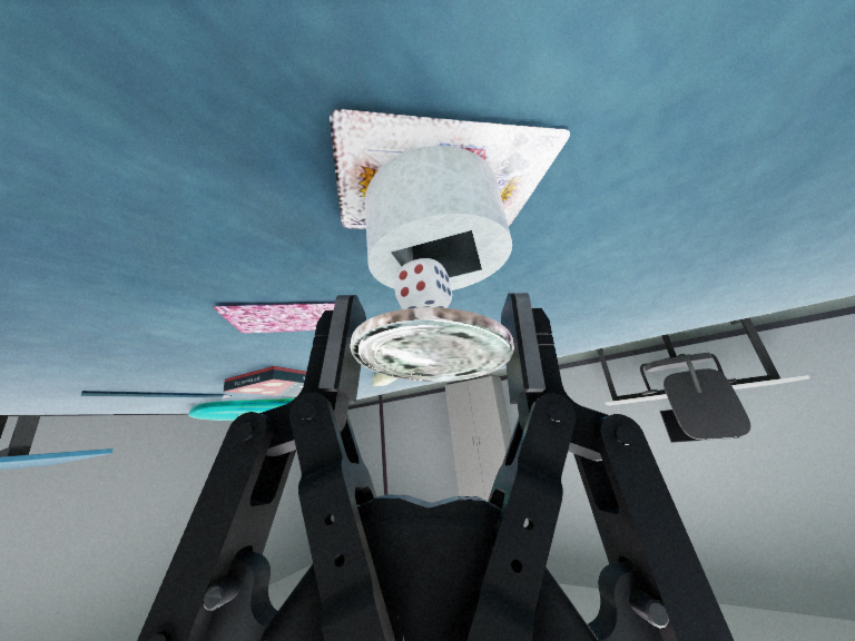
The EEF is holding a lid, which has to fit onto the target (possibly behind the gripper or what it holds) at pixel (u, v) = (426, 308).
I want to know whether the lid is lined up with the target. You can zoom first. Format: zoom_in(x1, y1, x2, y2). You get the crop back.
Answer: zoom_in(330, 220, 560, 450)
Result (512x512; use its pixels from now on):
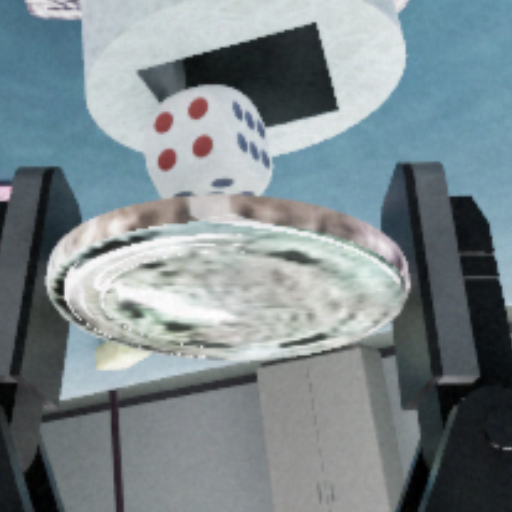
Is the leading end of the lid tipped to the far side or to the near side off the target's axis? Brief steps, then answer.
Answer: If it were straight, the lid would be seen about 75° from end-on
It's seen about 66° from end-on
Its tail end leans 75 - 66 = 9° to the near side, so its leading end points to the far side
Answer: far side
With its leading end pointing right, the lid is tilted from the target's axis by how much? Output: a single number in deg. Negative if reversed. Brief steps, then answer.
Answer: Leading end at [227, 285]
10 mm back along its center line: [226, 342]
If it were straight, that would be at [234, 344]
The difference has a component of 7.4 px left
At about 6.08 px/mm, that's 7.4 / 6.08 = 1.2 mm
Its tail end leans asin(1.2 / 10) = 7° that way, so its leading end points right
Answer: 7
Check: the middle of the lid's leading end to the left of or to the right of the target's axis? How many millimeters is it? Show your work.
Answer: Leading end at [227, 285], target at [214, 195]
Gap along the axis ≈ 15.6 mm
Pushed straight on, it lands at [217, 201]
Its miss has a component of 1.9 px right
Scale that way ≈ 5.66 px/mm
Offset = 1.9 / 5.66 = 0.3 mm
Answer: right, 0.3 mm
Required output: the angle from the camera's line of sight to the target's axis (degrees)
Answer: 67°
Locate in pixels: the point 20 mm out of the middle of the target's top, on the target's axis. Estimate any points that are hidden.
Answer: [227, 307]
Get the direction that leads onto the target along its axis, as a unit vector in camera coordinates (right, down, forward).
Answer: [-0.11, -0.93, 0.35]
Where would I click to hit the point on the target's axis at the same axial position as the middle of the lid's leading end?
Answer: [224, 282]
